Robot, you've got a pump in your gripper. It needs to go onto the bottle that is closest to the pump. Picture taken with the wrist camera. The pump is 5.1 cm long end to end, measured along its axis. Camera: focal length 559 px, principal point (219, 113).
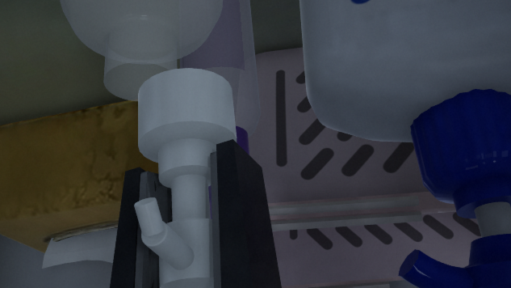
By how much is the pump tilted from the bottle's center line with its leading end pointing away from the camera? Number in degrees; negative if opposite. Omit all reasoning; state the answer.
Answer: 2.9
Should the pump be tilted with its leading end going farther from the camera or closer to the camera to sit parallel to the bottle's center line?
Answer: closer
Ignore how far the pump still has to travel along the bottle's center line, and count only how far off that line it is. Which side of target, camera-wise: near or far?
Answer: Far.
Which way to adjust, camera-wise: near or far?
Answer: Near.
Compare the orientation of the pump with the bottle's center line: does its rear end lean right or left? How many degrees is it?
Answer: 0.7° right
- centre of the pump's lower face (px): (185, 93)
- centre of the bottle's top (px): (141, 41)
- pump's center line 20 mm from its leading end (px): (188, 160)
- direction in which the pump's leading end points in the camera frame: [-0.06, -0.85, 0.53]
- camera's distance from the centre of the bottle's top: 15.5 cm
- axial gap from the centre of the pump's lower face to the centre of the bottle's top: 0.0146 m
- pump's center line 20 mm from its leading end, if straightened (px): (186, 162)
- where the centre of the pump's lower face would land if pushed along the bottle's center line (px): (184, 48)
